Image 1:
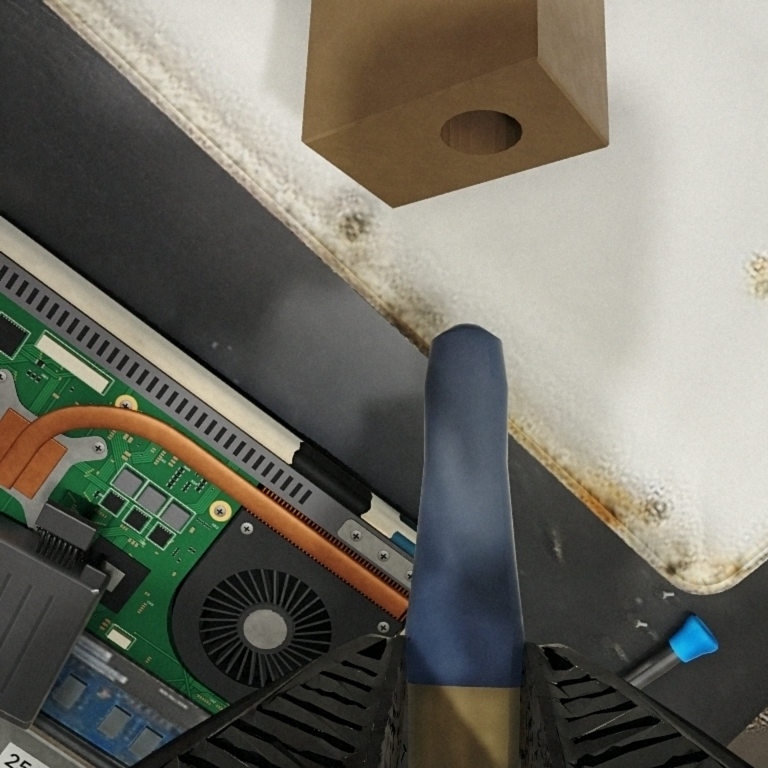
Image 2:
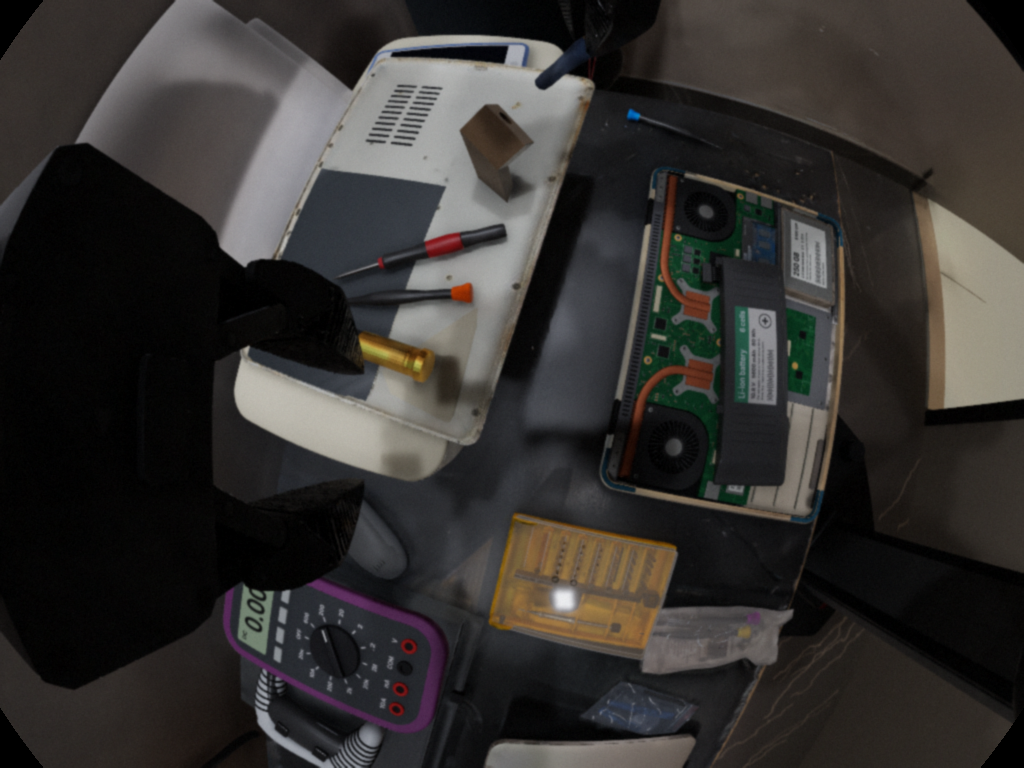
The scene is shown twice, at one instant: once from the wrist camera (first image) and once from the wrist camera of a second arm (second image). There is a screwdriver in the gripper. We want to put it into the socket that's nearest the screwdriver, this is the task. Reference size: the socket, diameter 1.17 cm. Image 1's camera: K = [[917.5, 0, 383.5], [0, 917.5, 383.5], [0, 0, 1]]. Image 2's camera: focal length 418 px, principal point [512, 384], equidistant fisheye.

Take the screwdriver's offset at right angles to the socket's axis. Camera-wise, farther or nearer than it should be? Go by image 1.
Nearer

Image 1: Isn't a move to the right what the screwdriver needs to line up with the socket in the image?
Yes

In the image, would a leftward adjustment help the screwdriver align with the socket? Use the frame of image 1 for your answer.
No

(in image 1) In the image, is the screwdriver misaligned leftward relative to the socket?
Yes
